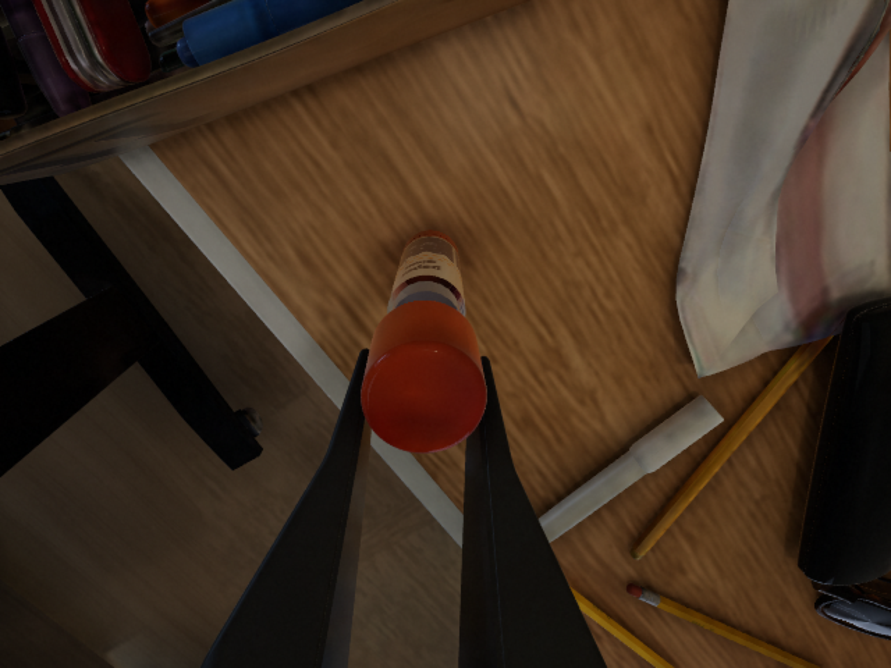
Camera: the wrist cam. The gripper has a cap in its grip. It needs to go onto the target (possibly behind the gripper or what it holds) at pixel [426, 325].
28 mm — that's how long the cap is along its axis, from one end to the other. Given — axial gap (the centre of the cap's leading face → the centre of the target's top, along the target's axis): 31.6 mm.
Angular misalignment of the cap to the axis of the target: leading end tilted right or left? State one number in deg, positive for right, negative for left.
-1
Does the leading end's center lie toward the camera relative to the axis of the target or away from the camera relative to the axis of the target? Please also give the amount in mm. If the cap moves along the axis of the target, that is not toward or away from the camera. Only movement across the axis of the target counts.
5 mm toward
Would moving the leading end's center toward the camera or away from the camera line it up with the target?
away
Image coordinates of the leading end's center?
[424, 350]
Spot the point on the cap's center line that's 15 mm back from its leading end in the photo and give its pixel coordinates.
[425, 376]
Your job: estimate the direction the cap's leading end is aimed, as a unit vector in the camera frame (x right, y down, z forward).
[-0.05, -0.37, 0.93]
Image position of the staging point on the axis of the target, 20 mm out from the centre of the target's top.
[425, 350]
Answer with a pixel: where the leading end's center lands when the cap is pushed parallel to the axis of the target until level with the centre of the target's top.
[425, 309]
